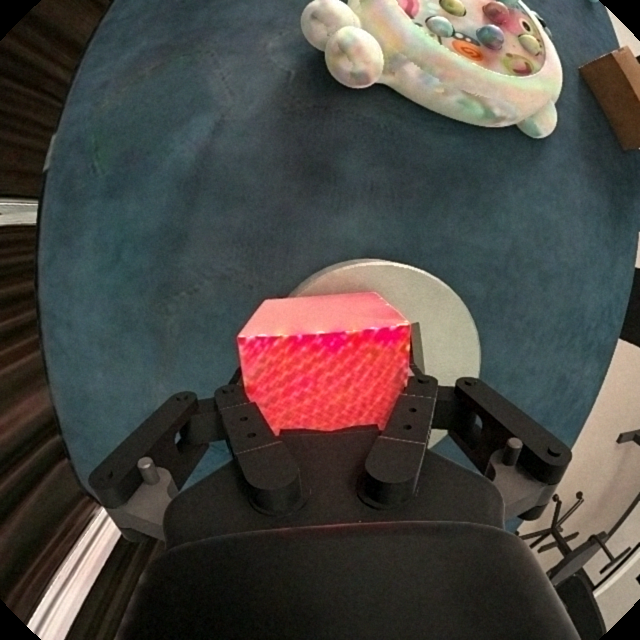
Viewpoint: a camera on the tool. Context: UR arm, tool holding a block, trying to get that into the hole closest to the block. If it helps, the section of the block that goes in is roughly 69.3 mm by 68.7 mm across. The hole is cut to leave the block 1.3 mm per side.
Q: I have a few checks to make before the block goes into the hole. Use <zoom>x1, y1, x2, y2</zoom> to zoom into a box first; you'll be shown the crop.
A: <zoom>80, 130, 460, 510</zoom>
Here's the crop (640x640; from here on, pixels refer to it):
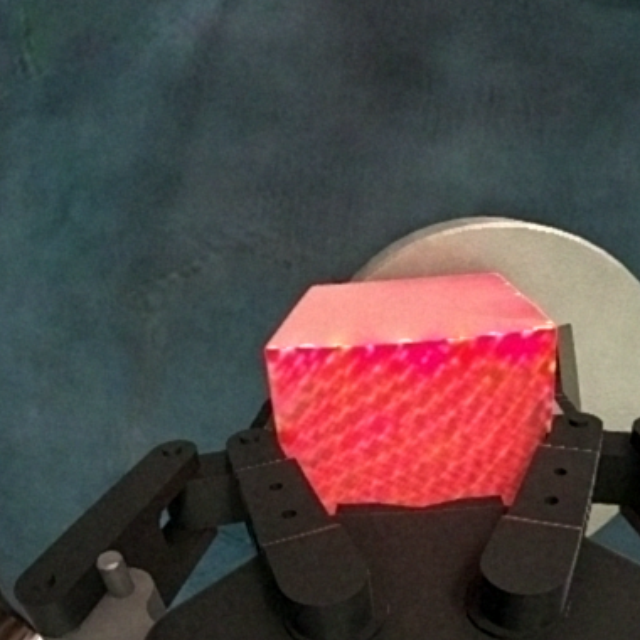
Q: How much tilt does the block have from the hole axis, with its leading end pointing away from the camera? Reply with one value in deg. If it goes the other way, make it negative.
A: -1
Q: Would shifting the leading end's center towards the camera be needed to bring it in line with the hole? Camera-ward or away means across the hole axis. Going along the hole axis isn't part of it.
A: no
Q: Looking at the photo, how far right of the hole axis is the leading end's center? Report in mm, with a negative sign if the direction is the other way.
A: -27
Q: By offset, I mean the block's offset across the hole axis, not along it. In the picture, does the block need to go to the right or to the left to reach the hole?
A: It needs to go to the right.
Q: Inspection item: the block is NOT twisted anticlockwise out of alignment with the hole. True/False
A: True
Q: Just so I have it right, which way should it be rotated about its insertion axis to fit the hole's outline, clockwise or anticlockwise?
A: Anticlockwise
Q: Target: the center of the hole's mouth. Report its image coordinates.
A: (498, 427)
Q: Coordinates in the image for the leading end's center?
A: (409, 369)
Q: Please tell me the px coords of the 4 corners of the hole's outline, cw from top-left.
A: (390, 366), (570, 322), (588, 475), (431, 515)
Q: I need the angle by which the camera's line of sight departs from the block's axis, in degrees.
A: 21
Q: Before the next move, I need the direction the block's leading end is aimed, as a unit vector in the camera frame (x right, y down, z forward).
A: [-0.01, -0.26, 0.97]
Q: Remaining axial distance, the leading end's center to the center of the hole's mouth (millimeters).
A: 1 mm
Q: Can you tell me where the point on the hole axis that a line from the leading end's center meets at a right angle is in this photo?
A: (499, 428)
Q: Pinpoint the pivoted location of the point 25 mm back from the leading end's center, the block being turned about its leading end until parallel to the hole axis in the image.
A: (411, 395)
